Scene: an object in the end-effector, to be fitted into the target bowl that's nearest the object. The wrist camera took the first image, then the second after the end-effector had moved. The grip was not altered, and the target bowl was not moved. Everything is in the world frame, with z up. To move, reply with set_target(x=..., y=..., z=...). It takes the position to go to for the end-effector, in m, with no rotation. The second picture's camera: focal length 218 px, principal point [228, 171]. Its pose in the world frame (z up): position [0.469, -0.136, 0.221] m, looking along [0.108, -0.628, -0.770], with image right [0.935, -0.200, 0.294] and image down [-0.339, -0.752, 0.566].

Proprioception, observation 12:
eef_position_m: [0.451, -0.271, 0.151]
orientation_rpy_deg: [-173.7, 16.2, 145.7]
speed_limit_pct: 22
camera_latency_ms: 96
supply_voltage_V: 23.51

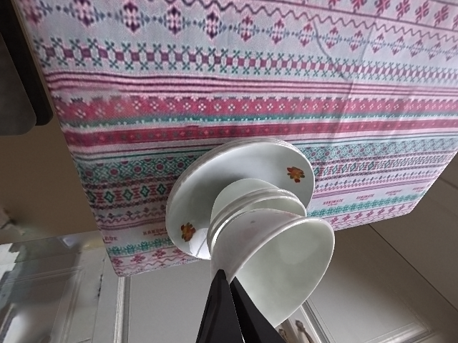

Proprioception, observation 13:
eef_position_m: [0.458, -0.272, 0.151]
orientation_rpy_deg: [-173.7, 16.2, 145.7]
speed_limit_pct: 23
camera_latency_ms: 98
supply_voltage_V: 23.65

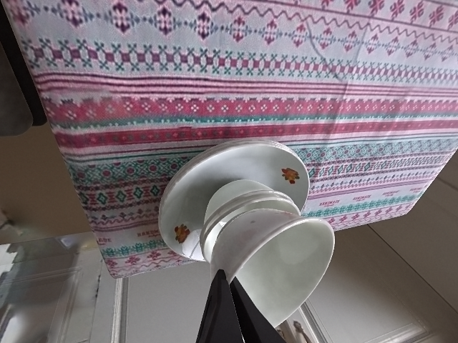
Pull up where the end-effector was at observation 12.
[0.451, -0.271, 0.151]
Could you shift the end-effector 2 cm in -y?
set_target(x=0.458, y=-0.292, z=0.151)
